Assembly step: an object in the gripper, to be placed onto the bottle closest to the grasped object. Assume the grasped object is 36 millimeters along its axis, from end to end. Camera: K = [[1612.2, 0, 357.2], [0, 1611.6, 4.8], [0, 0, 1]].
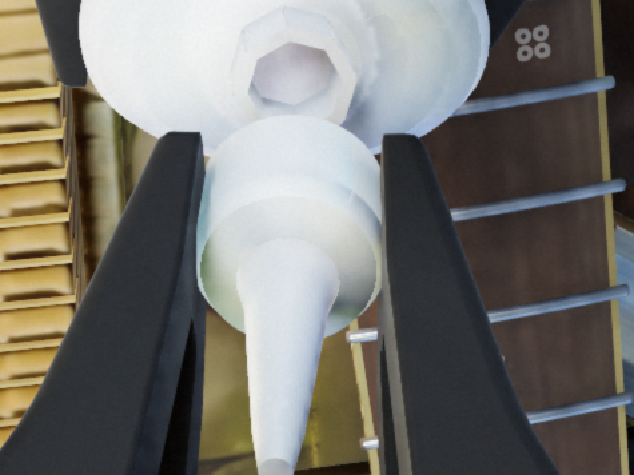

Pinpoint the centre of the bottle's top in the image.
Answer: (295, 86)
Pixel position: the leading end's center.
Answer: (293, 196)
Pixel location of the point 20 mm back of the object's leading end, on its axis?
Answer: (284, 335)
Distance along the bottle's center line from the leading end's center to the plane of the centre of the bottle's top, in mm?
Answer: 19.6 mm
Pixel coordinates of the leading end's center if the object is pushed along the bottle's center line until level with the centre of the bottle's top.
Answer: (277, 120)
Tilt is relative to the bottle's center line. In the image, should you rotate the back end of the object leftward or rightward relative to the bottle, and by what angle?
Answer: Rightward, 8°
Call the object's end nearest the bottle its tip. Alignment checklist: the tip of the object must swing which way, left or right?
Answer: left
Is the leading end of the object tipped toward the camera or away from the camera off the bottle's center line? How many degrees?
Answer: 8 degrees toward
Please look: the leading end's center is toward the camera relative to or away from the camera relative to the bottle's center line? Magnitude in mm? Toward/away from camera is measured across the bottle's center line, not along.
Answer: 3.1 mm away
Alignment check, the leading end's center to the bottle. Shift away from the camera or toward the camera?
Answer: Toward
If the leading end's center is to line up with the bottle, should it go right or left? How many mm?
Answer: 2.5 mm right
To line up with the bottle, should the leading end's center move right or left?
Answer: Right
